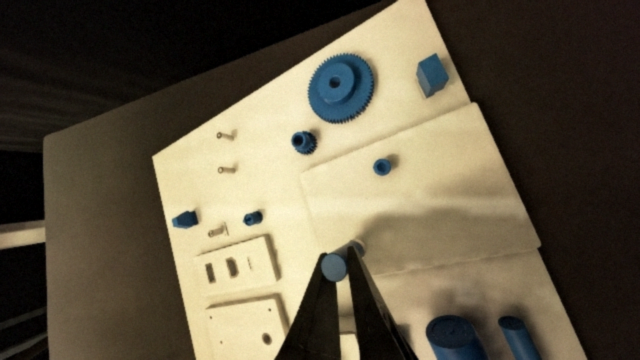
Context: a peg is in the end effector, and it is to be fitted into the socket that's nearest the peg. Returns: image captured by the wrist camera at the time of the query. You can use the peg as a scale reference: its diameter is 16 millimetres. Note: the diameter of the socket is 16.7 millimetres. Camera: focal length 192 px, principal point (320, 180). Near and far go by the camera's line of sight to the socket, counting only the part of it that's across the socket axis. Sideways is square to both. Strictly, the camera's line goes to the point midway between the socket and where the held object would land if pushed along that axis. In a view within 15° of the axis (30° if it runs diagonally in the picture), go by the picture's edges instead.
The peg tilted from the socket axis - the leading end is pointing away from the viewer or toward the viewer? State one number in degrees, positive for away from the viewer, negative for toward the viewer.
5.4
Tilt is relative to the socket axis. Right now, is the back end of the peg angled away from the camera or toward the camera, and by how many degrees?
Toward the camera, 5.4 degrees
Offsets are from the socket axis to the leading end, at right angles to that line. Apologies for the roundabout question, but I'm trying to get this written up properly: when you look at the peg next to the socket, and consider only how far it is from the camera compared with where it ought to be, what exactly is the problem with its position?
It's too close to the camera
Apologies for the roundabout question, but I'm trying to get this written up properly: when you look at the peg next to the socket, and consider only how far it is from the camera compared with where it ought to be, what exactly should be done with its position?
Move it farther from the camera
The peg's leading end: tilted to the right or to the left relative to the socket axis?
Right
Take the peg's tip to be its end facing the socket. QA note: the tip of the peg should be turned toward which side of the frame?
Left
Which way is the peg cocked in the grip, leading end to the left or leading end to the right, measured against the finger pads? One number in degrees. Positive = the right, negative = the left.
-0.6
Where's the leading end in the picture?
(354, 251)
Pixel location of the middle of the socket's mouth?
(356, 248)
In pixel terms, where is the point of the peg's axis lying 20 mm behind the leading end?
(347, 256)
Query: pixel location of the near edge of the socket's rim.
(360, 240)
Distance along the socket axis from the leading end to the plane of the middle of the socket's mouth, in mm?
10 mm
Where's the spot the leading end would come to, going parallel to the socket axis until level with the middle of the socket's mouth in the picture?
(356, 246)
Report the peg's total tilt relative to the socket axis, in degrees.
8.4
